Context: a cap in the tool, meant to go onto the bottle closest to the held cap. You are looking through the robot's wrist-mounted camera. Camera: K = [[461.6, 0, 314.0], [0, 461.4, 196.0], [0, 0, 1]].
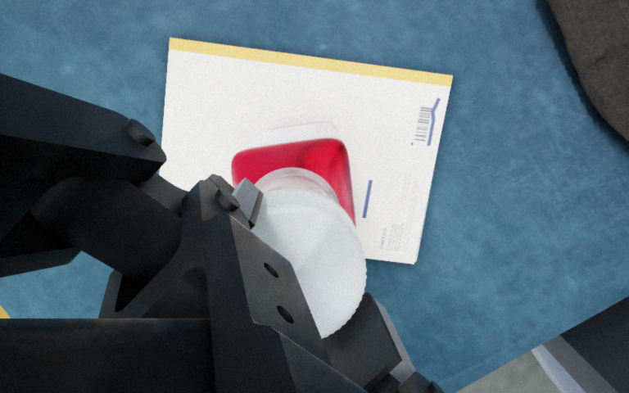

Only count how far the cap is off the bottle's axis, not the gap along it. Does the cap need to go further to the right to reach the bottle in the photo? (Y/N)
N
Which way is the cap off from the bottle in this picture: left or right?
right
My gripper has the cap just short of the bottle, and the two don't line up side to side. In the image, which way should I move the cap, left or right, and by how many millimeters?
Left, 2.3 mm
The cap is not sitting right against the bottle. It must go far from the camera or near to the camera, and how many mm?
Far from the camera, by 2.6 mm.
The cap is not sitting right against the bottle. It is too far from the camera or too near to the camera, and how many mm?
Too near to the camera, by 2.6 mm.
